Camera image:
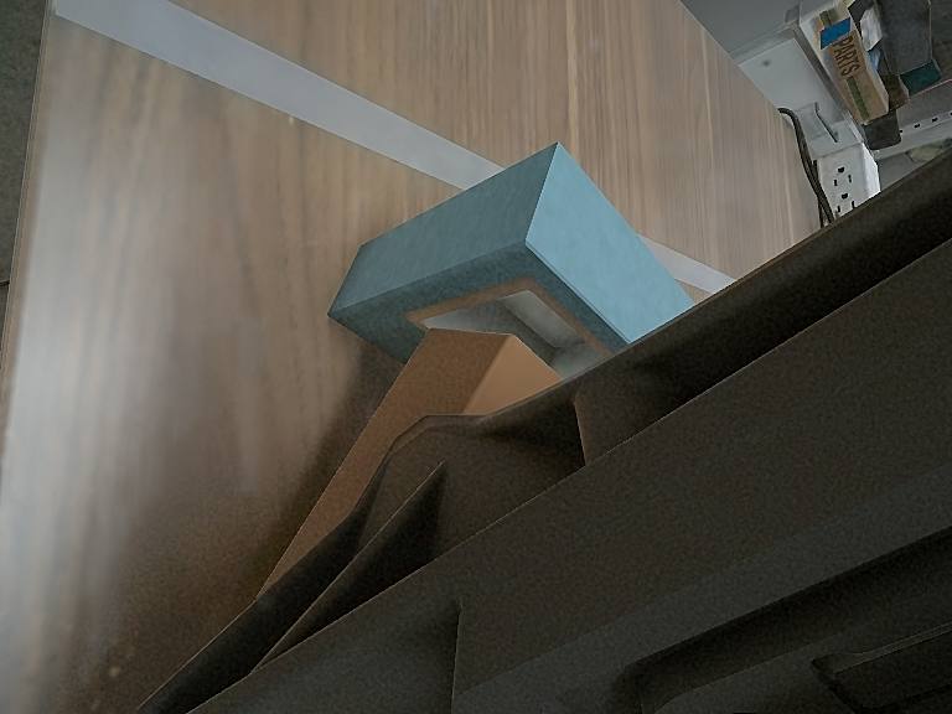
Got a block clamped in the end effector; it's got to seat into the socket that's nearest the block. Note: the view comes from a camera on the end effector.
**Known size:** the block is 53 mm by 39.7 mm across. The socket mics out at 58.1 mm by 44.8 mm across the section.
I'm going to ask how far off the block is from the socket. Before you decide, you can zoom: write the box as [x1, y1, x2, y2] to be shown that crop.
[250, 130, 730, 610]
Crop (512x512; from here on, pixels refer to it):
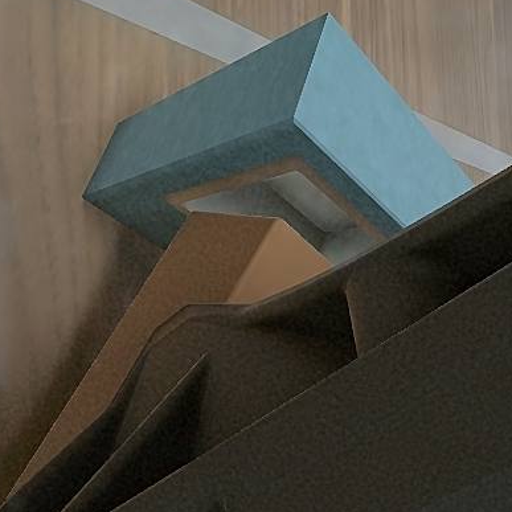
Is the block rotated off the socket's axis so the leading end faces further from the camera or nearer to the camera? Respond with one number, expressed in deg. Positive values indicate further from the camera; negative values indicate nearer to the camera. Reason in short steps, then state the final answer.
If it were straight, the block would be seen about 67° from end-on
It's seen about 75° from end-on
Its rear end leans 75 - 67 = 8° further from the camera, so its leading end points nearer to the camera
Final answer: -8
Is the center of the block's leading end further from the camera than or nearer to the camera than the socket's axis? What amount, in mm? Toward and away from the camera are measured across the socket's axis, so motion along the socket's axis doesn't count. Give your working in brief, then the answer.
Leading end at (298, 269), socket at (303, 245)
Gap along the axis ≈ 10.0 mm
Pushed straight in, it lands at (308, 237)
Its miss has a component of 9.2 px nearer to the camera
Scale that way ≈ 1.61 px/mm
Offset = 9.2 / 1.61 = 5.7 mm
Final answer: Nearer, 5.7 mm
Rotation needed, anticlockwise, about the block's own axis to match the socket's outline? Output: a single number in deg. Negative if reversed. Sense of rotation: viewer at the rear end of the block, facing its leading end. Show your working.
Across its leading end, its midline runs from (230, 211) to (356, 318)
Matched to the socket, that would run from (232, 211) to (354, 318)
So it's rolled about 2° anticlockwise
Final answer: -2
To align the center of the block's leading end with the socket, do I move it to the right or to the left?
Left
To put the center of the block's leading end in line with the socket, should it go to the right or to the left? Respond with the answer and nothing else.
Left
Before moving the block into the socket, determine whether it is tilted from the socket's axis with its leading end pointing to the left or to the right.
Right
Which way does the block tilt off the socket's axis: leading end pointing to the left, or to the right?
Right
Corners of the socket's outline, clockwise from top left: (179, 203), (297, 170), (428, 287), (307, 295)
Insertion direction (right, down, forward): [0.30, -0.86, 0.41]
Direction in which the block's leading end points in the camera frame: [0.50, -0.83, 0.24]
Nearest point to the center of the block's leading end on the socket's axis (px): (294, 276)
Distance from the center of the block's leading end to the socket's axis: 5.8 mm
